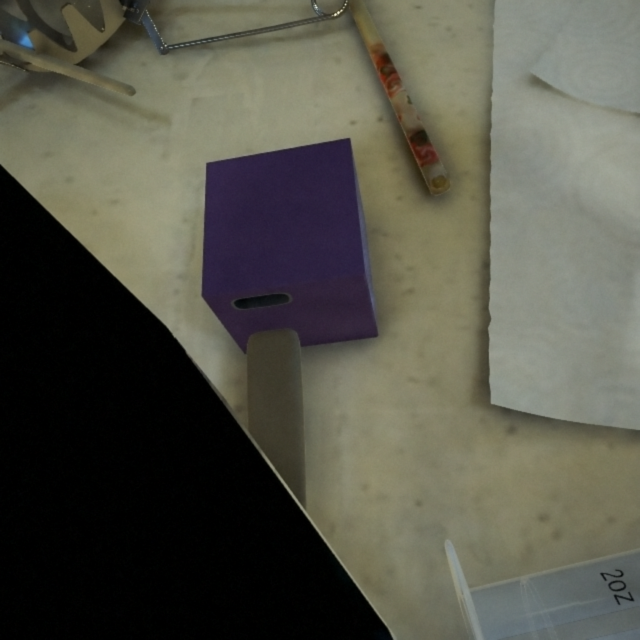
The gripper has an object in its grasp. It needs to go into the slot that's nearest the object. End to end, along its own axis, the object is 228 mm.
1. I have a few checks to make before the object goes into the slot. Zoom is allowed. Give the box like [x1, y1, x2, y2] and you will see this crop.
[120, 200, 410, 490]
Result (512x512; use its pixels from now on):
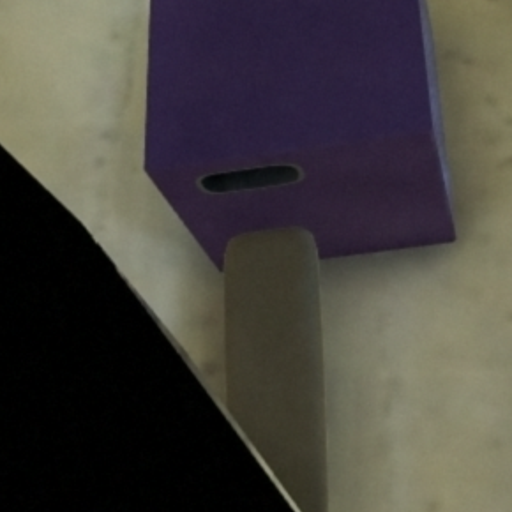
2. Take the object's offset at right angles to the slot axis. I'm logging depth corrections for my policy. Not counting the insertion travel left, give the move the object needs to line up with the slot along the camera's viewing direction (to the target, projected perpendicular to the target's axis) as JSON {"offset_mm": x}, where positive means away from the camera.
{"offset_mm": 1.1}
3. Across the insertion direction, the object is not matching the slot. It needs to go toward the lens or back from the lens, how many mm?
Back from the lens, 1.1 mm.
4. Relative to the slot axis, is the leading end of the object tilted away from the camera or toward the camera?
Toward
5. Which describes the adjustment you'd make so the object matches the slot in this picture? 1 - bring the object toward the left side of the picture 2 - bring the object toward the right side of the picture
1
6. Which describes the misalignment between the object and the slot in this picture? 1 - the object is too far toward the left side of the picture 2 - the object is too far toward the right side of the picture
2
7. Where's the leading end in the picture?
(270, 231)
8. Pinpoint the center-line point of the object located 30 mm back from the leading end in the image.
(276, 423)
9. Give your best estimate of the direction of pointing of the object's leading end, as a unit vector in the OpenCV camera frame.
[-0.06, -0.91, 0.41]
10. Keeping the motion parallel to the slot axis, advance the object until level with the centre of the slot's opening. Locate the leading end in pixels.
(268, 175)
